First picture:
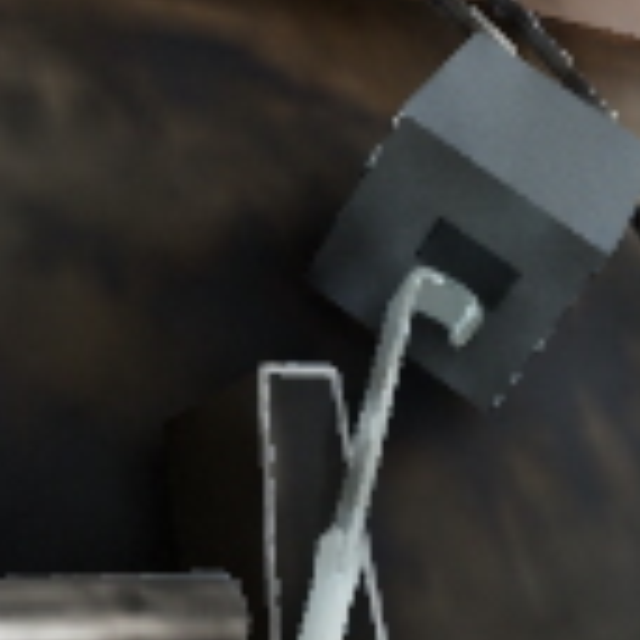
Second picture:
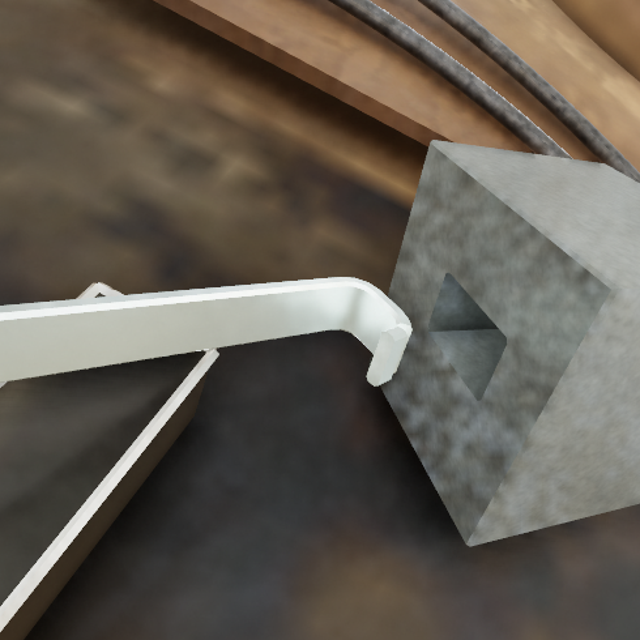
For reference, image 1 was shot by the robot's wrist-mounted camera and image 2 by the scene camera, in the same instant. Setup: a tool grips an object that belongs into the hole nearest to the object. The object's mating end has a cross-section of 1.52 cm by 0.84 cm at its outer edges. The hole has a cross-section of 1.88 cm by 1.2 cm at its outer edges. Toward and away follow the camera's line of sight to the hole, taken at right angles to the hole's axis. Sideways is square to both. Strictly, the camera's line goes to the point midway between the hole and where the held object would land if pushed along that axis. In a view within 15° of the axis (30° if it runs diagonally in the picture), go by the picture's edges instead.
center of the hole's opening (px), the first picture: (466, 265)
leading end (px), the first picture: (439, 293)
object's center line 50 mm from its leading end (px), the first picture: (397, 498)
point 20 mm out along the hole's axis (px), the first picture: (426, 321)
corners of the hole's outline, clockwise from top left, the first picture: (439, 215), (522, 273), (493, 314), (412, 256)
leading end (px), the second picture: (385, 325)
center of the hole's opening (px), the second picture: (462, 334)
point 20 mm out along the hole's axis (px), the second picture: (342, 339)
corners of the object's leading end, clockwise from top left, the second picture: (370, 278), (421, 325), (402, 373), (355, 324)
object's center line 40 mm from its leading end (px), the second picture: (73, 376)
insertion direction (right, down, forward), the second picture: [0.90, -0.06, 0.43]
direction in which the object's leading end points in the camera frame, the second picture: [0.76, -0.16, 0.62]
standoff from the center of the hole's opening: 13.2 mm
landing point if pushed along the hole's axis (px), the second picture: (462, 322)
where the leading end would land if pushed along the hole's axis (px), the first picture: (465, 256)
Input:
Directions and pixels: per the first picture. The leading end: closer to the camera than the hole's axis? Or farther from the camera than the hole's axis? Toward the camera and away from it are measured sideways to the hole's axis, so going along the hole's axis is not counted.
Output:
closer
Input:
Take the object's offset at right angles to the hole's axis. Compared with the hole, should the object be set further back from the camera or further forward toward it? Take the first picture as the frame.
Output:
Further back
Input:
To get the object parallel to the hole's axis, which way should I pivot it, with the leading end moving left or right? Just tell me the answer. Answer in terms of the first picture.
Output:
right
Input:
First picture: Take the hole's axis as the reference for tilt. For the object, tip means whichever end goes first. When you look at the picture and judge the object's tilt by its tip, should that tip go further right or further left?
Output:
The tip should go further right.
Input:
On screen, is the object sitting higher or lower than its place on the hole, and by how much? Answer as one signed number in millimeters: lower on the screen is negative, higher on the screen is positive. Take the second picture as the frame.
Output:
+1.9 mm
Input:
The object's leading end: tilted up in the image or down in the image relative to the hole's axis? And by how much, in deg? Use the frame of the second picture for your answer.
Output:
up, 6 deg
